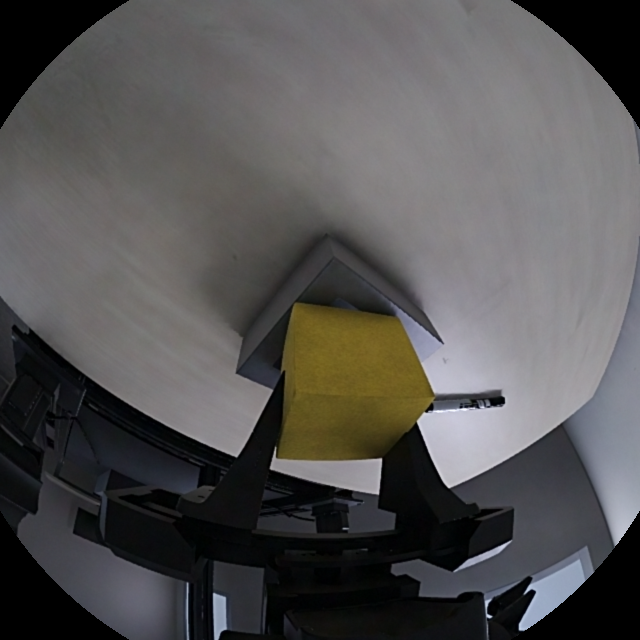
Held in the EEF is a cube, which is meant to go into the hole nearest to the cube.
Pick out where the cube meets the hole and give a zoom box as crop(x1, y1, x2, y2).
crop(210, 220, 490, 500)
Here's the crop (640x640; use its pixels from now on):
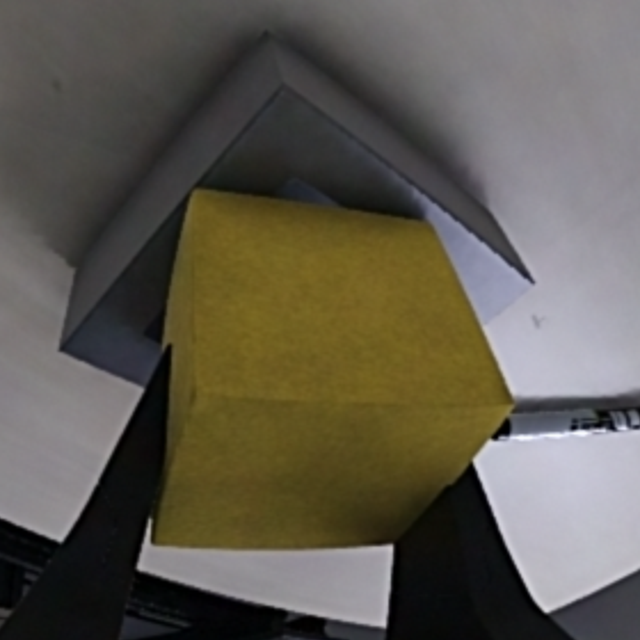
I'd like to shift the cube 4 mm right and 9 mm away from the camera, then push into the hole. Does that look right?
No. Roll the cube 26° clockwise, as seen from its tail end. Then make that move, and slide it straight in.
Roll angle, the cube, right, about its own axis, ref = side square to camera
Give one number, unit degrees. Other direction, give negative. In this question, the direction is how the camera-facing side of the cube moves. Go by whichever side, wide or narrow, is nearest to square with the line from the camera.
21
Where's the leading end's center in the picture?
[287, 296]
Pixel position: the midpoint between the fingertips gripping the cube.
[300, 371]
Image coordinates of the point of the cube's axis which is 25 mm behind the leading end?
[298, 368]
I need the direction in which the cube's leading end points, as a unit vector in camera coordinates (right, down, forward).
[-0.06, -0.60, 0.80]
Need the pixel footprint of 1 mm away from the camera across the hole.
2.5
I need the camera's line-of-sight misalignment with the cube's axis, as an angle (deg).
44°
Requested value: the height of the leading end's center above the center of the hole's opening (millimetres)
1 mm
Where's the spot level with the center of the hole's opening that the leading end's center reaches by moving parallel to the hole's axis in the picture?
[287, 294]
